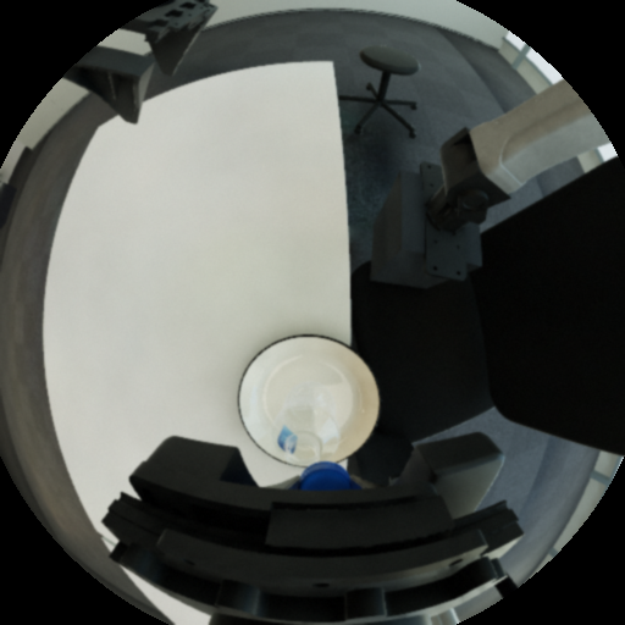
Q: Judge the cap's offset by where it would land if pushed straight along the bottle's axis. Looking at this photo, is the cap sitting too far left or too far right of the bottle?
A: It's sitting too far right.
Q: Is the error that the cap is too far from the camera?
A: No
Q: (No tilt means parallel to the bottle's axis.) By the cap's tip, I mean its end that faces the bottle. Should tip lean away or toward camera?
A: toward
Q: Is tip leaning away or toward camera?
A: away
